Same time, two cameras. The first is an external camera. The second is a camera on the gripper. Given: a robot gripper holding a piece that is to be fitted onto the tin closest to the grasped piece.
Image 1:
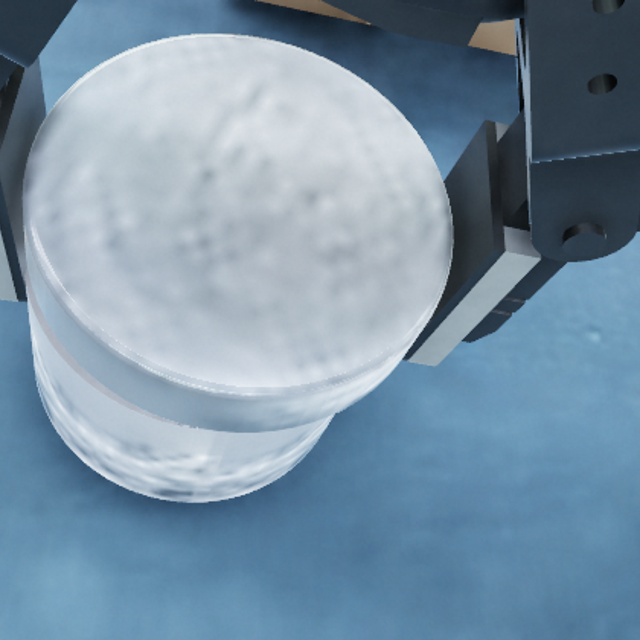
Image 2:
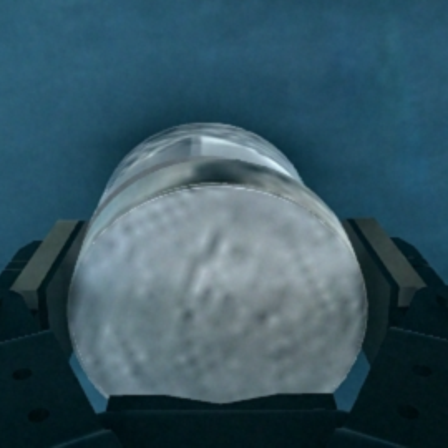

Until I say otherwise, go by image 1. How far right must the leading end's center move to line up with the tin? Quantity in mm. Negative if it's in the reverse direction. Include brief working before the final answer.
Leading end at (235, 240), tin at (215, 258)
Gap along the axis ≈ 5.8 mm
Pushed straight on, it lands at (229, 261)
Its miss has a component of 14.7 px right
Scale that way ≈ 6.34 px/mm
Offset = 14.7 / 6.34 = 2.3 mm
Answer: -2.3
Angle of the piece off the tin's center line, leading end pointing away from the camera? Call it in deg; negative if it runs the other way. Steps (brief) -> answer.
Leading end at (235, 240)
10 mm back along its center line: (245, 203)
If it were straight, that would be at (246, 199)
The difference has a component of 3.2 px towards the camera
At about 5.55 px/mm, that's 3.2 / 5.55 = 0.6 mm
Its back end leans asin(0.6 / 10) = 3° that way, so its leading end points away from the camera
Answer: 3
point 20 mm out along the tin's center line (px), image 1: (235, 177)
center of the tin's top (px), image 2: (205, 279)
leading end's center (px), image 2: (216, 291)
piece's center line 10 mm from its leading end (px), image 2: (217, 316)
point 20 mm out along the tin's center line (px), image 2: (206, 324)
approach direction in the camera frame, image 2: [-0.01, -0.30, 0.96]
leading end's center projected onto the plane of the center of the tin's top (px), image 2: (216, 280)
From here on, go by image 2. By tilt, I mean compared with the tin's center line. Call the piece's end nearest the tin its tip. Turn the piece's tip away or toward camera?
away
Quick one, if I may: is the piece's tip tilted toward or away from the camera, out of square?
Toward
